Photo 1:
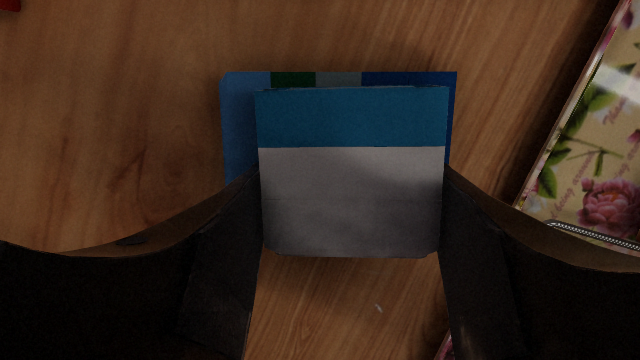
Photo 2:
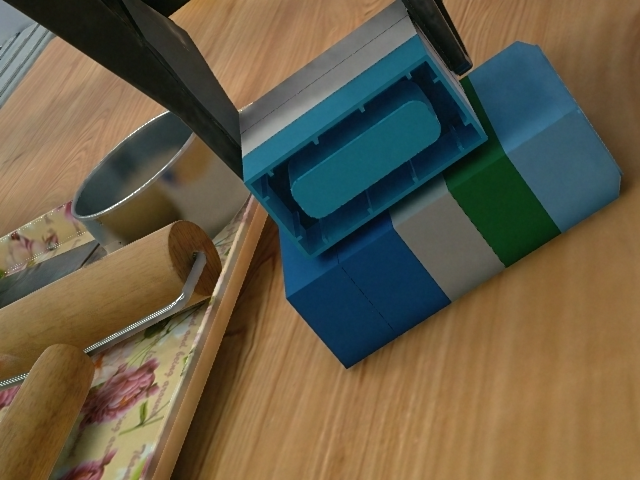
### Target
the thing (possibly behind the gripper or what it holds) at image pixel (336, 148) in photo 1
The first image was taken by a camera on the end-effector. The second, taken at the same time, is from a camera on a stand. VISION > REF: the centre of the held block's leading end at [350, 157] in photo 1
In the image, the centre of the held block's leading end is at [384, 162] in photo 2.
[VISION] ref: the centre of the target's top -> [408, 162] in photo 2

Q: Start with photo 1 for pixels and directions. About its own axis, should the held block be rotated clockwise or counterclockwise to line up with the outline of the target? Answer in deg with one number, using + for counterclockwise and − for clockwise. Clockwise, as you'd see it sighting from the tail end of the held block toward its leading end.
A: -1
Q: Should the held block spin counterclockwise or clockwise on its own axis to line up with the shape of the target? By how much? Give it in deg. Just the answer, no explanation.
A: Clockwise, 1 degree
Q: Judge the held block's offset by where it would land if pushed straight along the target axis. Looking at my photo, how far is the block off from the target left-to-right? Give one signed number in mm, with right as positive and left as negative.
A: +6.3 mm
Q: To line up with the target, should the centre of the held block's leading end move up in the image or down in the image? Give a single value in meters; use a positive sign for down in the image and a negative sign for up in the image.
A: -0.0035
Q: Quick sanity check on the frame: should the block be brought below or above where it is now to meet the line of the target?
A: Above
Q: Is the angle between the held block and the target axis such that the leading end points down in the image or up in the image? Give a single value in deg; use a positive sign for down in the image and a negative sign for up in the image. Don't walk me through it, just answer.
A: -1
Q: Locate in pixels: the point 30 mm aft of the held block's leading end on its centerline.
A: [349, 175]
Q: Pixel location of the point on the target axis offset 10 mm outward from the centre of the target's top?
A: [334, 152]
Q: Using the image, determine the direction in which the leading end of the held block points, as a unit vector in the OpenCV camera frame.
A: [0.09, -0.28, 0.96]
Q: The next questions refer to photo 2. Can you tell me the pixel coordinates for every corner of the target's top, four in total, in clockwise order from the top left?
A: [275, 203], [520, 36], [569, 112], [284, 299]
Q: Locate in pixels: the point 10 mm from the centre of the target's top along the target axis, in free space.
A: [390, 138]
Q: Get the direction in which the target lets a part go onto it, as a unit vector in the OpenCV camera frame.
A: [0.58, 0.70, 0.42]
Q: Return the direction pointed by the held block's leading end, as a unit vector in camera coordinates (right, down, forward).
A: [0.58, 0.71, 0.40]
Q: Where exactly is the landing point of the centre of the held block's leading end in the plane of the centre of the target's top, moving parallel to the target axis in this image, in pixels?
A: [389, 168]
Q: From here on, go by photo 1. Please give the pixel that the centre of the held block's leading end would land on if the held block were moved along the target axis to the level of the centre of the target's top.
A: [350, 156]
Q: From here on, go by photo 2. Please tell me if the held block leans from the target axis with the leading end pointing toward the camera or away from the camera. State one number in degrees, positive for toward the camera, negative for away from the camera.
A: 1
